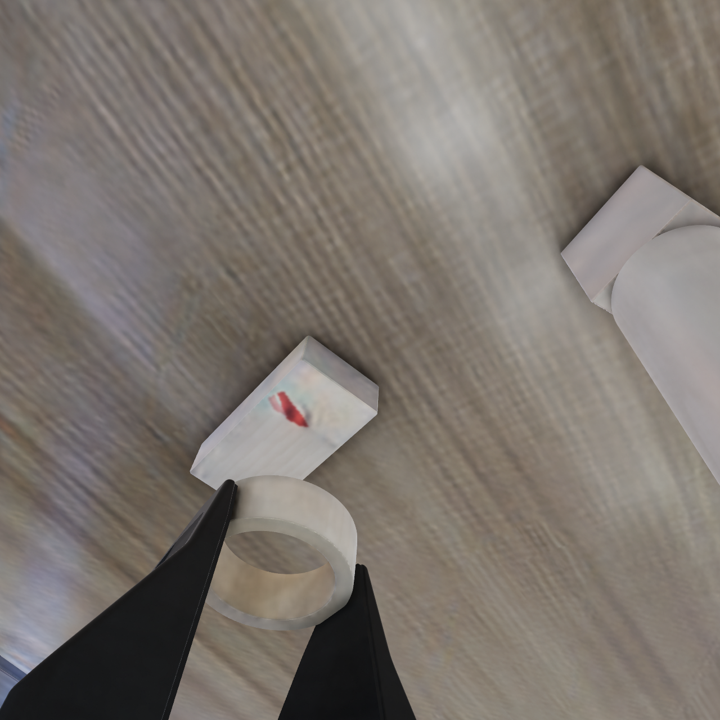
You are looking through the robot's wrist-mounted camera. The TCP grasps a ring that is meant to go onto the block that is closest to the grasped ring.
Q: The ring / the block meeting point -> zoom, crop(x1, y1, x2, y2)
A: crop(60, 250, 470, 660)
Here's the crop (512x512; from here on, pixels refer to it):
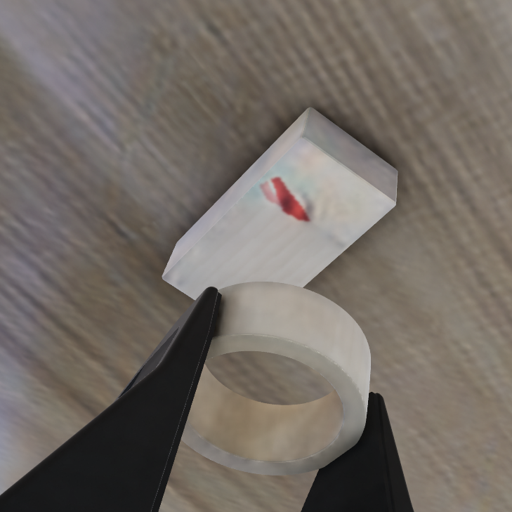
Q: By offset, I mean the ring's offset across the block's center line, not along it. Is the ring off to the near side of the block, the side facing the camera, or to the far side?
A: far
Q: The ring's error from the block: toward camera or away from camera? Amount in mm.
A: Away from camera, 3.2 mm.
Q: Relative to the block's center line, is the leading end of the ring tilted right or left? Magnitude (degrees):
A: left, 1.0°
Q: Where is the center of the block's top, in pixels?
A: (272, 244)
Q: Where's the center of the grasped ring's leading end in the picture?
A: (275, 353)
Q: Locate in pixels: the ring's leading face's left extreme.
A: (180, 330)
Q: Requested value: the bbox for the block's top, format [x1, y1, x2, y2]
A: [158, 132, 398, 337]
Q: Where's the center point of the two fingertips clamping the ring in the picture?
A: (286, 363)
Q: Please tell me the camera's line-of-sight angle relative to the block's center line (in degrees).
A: 40.5°
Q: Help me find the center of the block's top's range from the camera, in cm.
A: 18.9 cm
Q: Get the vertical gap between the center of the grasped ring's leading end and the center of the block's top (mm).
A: 30.7 mm
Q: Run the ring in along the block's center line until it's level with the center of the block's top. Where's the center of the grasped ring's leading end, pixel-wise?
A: (298, 261)
